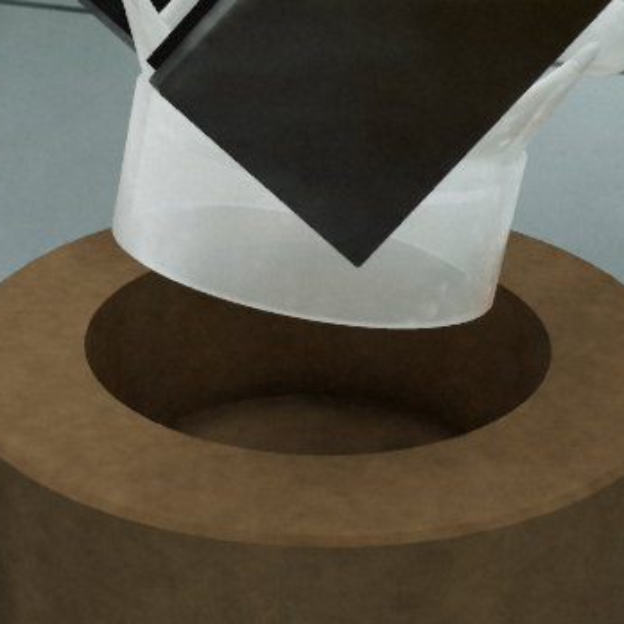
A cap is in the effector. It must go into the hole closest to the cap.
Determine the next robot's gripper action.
Tilt the cap's top 10.0° left and 8.3° towards the camera, pivoting on its bottom. Move the cap 1.6 mm right and 6.3 mm towards the camera. Then push it straight in.
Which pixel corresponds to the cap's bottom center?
(303, 260)
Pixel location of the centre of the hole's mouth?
(318, 334)
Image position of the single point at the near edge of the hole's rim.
(317, 455)
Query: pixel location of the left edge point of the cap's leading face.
(112, 224)
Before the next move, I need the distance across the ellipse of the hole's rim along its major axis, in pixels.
466
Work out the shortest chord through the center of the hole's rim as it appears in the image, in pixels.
213
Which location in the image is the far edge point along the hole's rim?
(319, 241)
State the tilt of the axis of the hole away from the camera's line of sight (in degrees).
63.1
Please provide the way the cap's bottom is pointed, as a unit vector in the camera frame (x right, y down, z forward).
[-0.19, 0.95, 0.25]
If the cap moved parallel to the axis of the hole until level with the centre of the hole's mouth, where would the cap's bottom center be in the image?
(302, 305)
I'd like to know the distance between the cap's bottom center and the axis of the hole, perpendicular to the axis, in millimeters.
6.5
